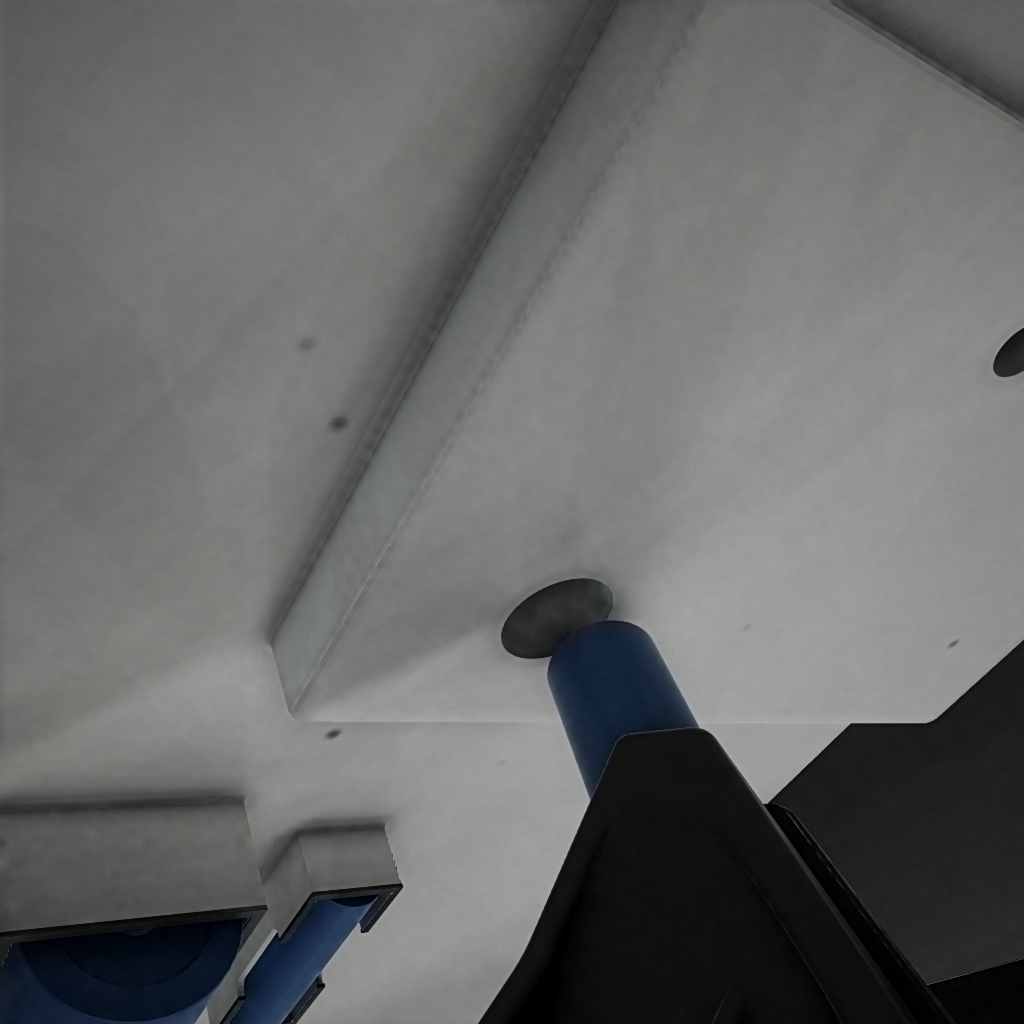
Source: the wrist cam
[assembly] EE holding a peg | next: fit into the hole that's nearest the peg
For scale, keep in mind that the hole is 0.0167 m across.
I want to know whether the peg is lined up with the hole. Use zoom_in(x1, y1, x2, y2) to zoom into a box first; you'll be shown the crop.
zoom_in(450, 510, 720, 780)
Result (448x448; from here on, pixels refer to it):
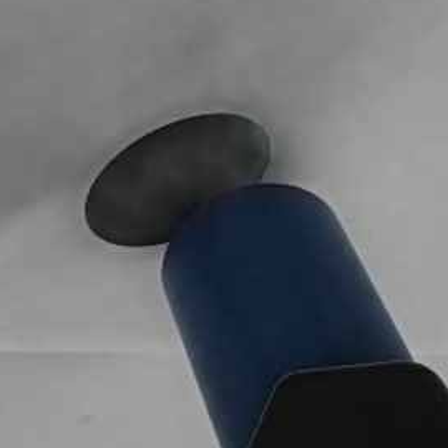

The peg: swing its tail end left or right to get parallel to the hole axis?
Right

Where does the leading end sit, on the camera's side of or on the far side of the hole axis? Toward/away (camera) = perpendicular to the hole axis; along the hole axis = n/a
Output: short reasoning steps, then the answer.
Leading end at [252, 258], hole at [179, 183]
Gap along the axis ≈ 7.0 mm
Pushed straight in, it lands at [219, 195]
Its miss has a component of 28.6 px away from the camera
Scale that way ≈ 6.31 px/mm
Offset = 28.6 / 6.31 = 4.5 mm
Final answer: Far side

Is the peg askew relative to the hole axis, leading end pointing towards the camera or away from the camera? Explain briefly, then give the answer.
If it were straight, the peg would be seen about 60° from end-on
It's seen about 41° from end-on
Its tail end leans 60 - 41 = 19° towards the camera, so its leading end points away from the camera
Final answer: Away

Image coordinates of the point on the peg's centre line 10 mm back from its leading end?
[285, 334]

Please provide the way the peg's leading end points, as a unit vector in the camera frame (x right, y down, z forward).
[-0.19, -0.48, 0.86]
